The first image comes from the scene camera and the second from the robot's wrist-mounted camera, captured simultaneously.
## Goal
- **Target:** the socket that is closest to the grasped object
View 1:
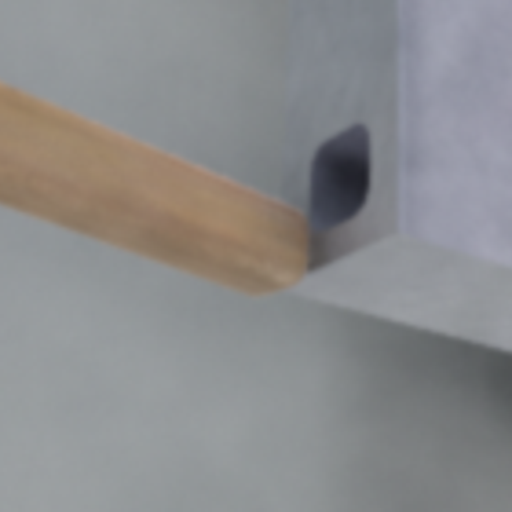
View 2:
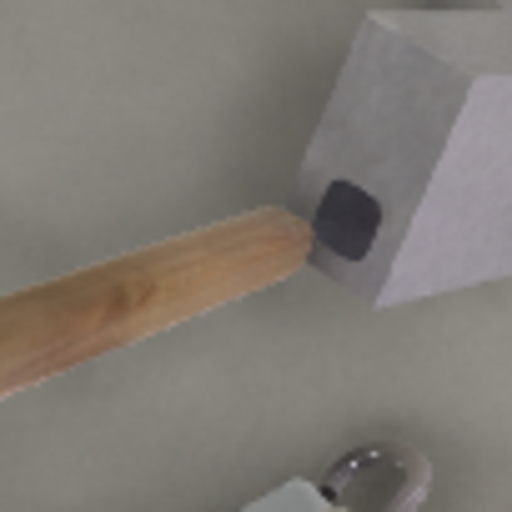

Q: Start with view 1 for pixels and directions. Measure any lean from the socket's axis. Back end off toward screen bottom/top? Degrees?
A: Toward screen top, 4.8°
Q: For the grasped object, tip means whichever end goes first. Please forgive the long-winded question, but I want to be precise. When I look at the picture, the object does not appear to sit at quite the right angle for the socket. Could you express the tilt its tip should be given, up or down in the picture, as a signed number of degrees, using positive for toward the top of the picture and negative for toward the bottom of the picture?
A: +4.8°
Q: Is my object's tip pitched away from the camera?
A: Yes.
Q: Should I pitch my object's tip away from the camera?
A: No.
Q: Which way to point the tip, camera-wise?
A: Toward the camera.
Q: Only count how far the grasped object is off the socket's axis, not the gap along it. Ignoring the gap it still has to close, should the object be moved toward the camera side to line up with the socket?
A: Yes
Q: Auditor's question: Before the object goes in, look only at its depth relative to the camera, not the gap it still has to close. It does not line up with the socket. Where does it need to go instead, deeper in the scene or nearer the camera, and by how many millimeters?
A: Nearer the camera, 2.8 mm
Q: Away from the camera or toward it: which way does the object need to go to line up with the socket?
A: toward
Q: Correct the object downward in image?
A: No
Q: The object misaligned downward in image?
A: Yes
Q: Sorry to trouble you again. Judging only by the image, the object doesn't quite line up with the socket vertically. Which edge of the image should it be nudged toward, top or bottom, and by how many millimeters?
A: Top, 7.8 mm
